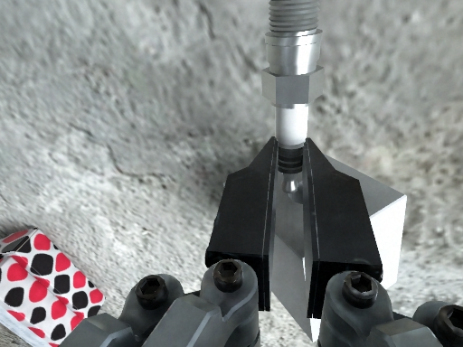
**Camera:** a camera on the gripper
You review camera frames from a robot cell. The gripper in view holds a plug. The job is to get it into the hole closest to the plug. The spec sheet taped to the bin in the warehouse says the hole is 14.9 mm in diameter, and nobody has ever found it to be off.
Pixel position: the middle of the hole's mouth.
[307, 191]
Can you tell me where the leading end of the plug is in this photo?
[289, 189]
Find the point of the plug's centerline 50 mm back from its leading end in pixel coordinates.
[292, 47]
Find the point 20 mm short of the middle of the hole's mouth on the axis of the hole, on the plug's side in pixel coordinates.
[303, 146]
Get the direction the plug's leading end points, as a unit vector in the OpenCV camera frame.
[0.08, 0.84, 0.53]
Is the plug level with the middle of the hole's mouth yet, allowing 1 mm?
no
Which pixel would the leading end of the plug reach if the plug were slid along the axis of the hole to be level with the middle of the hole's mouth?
[290, 198]
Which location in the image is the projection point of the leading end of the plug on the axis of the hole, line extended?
[307, 182]
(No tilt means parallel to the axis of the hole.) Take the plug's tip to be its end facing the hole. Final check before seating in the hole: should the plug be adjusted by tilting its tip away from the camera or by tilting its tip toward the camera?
It should be adjusted by tilting its tip 2° away from the camera.
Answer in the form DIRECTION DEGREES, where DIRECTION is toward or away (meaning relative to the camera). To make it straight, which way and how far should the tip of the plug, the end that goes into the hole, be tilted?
away 2
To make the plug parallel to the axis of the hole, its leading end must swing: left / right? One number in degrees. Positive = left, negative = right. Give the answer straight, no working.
-7
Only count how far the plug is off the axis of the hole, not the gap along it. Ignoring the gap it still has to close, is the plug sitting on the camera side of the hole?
Yes
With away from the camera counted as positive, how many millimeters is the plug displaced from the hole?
-3.0 mm
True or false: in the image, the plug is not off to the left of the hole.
False
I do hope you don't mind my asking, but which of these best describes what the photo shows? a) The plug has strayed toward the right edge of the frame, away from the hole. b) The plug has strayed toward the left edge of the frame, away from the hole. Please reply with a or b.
b
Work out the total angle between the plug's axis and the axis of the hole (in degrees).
7 degrees
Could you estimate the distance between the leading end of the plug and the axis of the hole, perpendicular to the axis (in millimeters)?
7.3 mm
